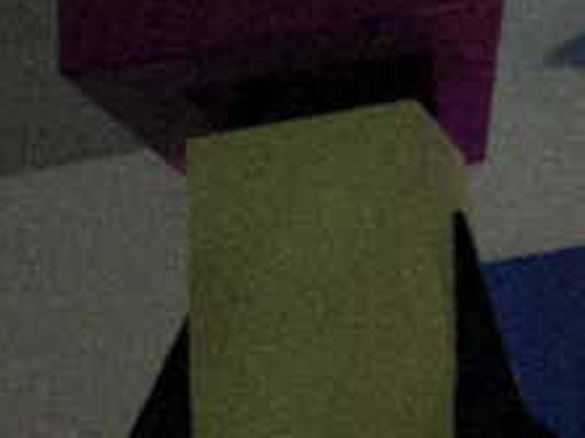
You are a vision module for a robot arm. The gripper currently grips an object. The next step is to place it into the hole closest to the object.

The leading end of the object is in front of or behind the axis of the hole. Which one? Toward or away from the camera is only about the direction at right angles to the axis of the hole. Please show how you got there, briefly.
Leading end at [334, 147], hole at [323, 105]
Gap along the axis ≈ 5.5 mm
Pushed straight in, it lands at [329, 109]
Its miss has a component of 5.0 px away from the viewer
Scale that way ≈ 2.1 px/mm
Offset = 5.0 / 2.1 = 2.4 mm
Final answer: Behind

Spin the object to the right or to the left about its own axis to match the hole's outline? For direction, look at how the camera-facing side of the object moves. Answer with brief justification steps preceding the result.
Across its leading end, its midline runs from [233, 164] to [442, 128]
Matched to the hole, that would run from [226, 159] to [445, 134]
So it's rolled about 11° to the left
Final answer: Right

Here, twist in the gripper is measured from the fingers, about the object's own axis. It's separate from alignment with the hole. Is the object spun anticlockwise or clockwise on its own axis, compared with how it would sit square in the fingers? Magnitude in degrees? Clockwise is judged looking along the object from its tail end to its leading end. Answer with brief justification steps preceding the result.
Across its leading end, its midline runs from [233, 164] to [442, 128]
Square in the fingers, that would run from [232, 164] to [443, 128]
So it's rolled about 0°
Final answer: 0°

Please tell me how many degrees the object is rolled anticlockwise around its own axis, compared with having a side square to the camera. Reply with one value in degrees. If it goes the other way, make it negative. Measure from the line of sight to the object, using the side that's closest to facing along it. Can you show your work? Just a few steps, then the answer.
Across its leading end, its midline runs from [233, 164] to [442, 128]
Square to the camera, that would run from [224, 156] to [444, 137]
So it's rolled about 16° anticlockwise
Final answer: 16

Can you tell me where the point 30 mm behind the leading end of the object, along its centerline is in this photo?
[355, 379]

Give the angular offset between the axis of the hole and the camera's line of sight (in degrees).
73°

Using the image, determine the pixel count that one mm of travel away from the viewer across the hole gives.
2.1

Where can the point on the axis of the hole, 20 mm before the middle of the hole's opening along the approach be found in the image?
[343, 249]
